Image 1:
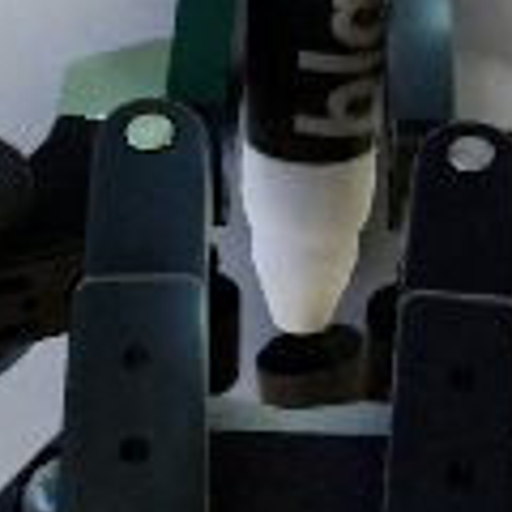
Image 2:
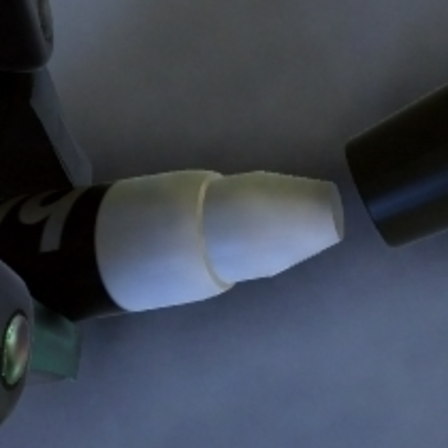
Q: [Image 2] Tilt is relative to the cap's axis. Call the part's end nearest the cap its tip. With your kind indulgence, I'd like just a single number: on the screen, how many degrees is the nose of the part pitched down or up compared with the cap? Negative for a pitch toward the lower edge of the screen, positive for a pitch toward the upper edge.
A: -16°

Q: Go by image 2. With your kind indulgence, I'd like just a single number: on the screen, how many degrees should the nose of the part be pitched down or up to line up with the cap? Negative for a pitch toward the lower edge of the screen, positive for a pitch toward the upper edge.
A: +16°

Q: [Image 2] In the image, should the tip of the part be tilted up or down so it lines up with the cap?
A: up
